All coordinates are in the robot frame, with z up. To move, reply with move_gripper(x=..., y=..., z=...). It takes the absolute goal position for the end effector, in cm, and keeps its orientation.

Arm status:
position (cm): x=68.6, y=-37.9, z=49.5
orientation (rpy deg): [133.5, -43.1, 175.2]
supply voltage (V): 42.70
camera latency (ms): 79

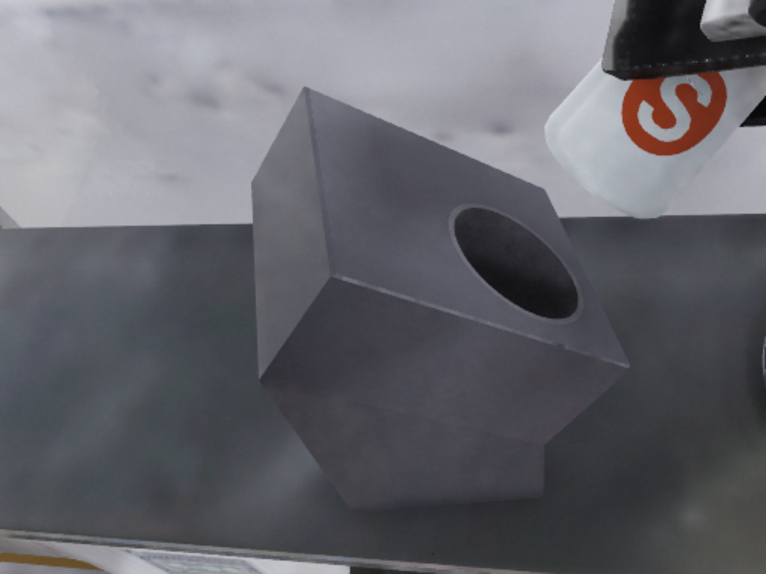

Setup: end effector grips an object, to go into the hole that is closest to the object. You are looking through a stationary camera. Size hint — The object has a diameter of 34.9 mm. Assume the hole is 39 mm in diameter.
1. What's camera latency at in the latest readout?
79 ms
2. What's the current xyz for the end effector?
x=68.6, y=-37.9, z=49.5
